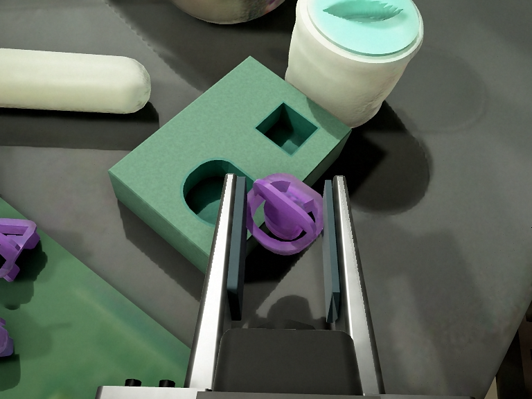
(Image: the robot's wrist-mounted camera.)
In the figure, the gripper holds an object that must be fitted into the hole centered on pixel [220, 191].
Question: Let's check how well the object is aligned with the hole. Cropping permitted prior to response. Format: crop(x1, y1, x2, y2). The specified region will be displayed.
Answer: crop(90, 69, 420, 399)
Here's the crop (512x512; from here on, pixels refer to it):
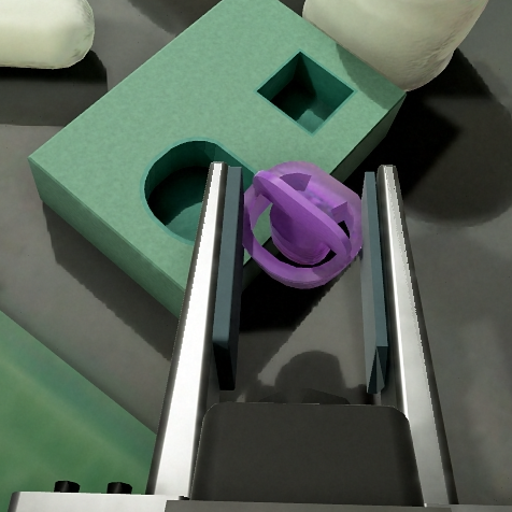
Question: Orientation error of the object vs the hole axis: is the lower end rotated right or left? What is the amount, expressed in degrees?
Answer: right, 8°
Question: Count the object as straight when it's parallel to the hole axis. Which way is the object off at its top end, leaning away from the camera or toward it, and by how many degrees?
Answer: Toward the camera, 6°
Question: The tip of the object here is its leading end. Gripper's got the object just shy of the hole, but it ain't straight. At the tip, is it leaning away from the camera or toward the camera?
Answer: Away
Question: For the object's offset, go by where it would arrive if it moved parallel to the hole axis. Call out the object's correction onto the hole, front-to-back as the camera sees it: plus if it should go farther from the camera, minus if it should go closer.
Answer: +12.5 mm
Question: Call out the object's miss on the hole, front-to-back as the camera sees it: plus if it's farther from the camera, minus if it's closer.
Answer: -12.5 mm
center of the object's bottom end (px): (301, 237)
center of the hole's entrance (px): (203, 189)
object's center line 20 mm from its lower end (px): (302, 204)
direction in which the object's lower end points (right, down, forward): [0.02, 0.40, 0.92]
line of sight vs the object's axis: 21°
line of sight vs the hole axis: 28°
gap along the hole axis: 11.8 mm
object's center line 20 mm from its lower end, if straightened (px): (316, 199)
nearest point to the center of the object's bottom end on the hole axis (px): (205, 167)
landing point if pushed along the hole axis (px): (293, 256)
